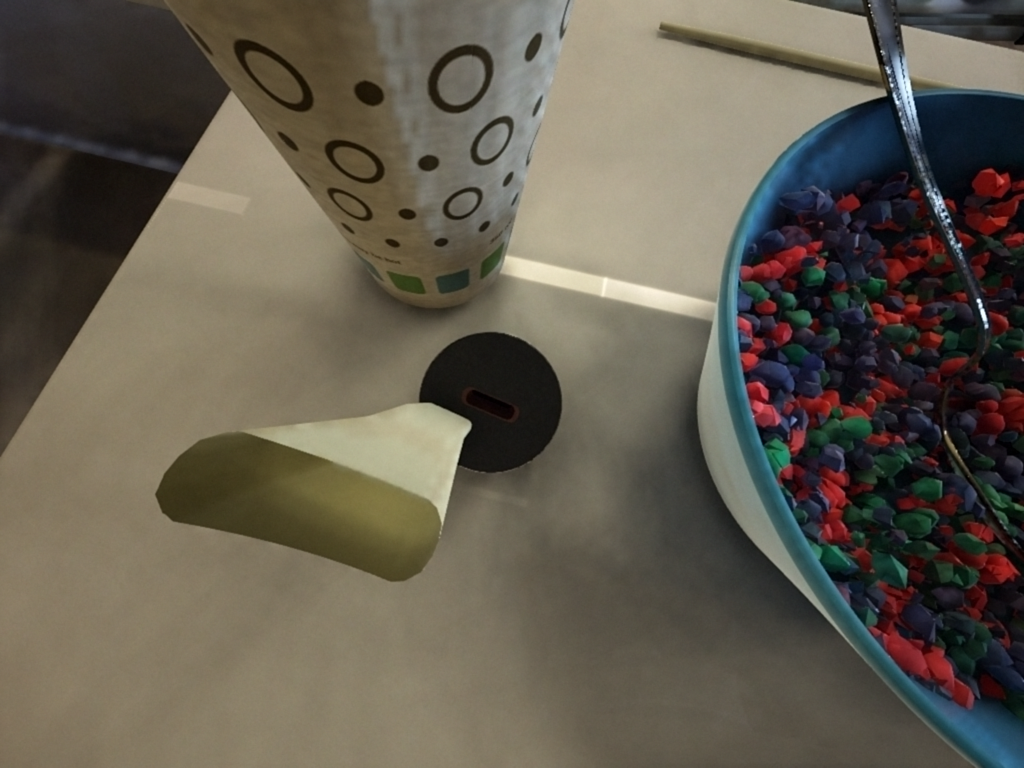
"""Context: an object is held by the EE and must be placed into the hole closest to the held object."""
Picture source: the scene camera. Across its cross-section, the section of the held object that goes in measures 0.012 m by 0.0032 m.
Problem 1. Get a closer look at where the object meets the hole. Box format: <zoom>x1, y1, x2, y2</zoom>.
<zoom>320, 360, 520, 560</zoom>
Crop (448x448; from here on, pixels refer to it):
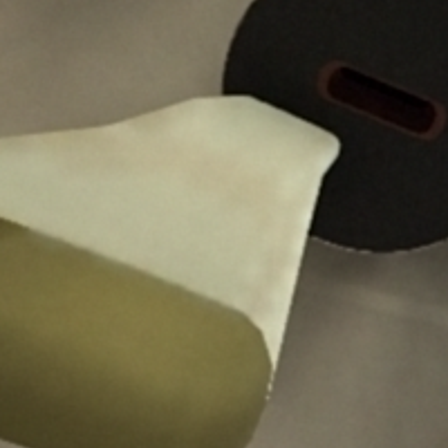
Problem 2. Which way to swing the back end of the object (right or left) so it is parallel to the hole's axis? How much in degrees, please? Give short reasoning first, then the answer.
Leading end at (287, 129)
50 mm back along its center line: (177, 155)
If it were straight, that would be at (121, 356)
The difference has a component of 57.8 px right
At about 20.29 px/mm, that's 57.8 / 20.29 = 2.8 mm
Its back end leans asin(2.8 / 50) = 3° that way, so its leading end points left
Final answer: 3° left
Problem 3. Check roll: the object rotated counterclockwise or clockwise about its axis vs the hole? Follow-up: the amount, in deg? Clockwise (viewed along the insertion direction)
2° clockwise
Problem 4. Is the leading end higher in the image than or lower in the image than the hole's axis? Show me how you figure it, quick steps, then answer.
Leading end at (287, 129), hole at (381, 100)
Gap along the axis ≈ 5.1 mm
Pushed straight in, it lands at (294, 119)
Its miss has a component of 18.6 px down in the image
Scale that way ≈ 8.79 px/mm
Offset = 18.6 / 8.79 = 2.1 mm
Final answer: lower
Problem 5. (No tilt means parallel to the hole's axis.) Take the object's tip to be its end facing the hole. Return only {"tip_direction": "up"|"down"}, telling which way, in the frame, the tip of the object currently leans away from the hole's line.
{"tip_direction": "down"}
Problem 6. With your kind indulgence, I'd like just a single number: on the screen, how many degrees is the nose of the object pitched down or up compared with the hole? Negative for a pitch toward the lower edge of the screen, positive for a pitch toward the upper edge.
-11°
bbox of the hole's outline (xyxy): [327, 66, 435, 133]
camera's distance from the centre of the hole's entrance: 9.8 cm
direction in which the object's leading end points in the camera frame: [-0.06, 0.06, 1.00]
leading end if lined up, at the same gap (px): (378, 109)
